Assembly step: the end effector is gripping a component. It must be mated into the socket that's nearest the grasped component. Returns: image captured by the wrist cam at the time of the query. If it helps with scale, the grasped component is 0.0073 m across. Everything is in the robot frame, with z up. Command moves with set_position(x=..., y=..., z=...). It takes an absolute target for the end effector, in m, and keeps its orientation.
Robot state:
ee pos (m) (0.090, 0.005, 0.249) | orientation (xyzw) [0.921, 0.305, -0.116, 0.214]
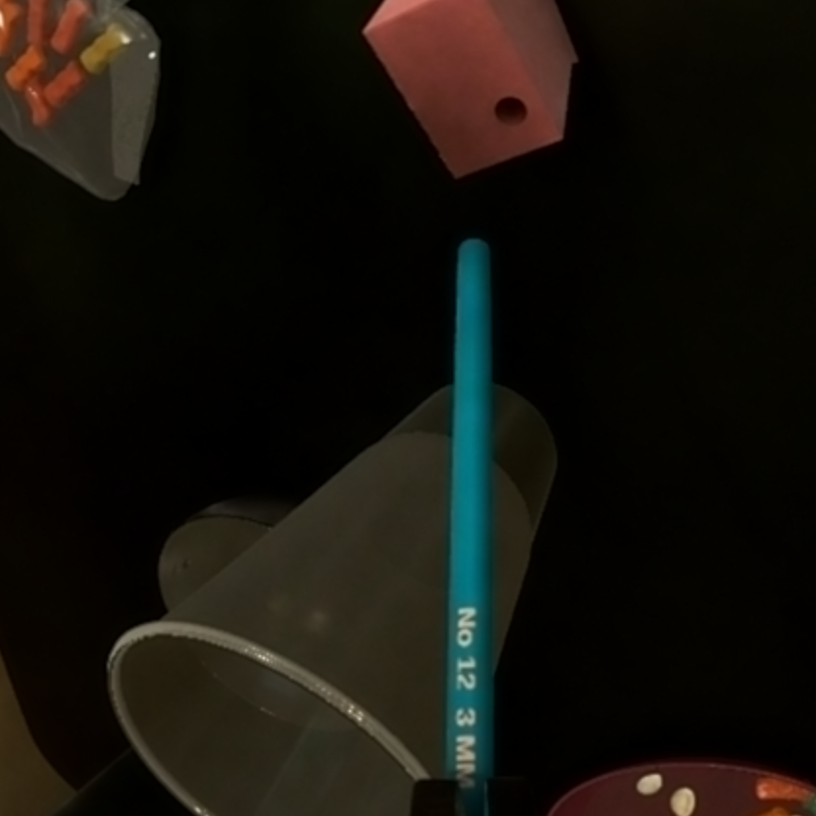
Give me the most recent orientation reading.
[0.921, 0.305, -0.116, 0.214]
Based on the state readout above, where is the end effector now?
(0.090, 0.005, 0.249)
